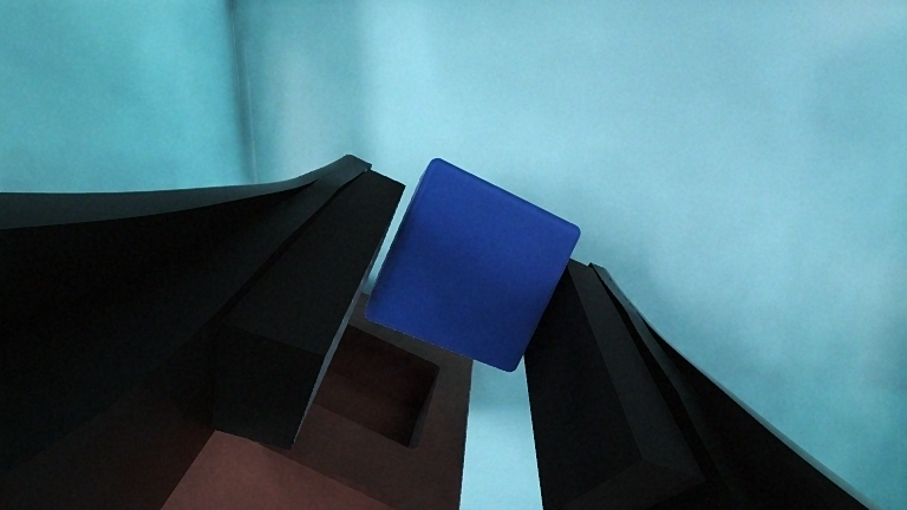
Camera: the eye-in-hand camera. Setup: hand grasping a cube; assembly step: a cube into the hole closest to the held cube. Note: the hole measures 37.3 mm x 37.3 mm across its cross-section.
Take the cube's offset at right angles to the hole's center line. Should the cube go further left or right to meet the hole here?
left
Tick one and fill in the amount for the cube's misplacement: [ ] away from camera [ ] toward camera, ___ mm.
Toward camera, 2 mm
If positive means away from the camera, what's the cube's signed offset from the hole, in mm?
-2 mm
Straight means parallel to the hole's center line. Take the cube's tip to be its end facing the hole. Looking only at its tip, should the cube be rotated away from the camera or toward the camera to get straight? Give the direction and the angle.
Away from the camera, 6°
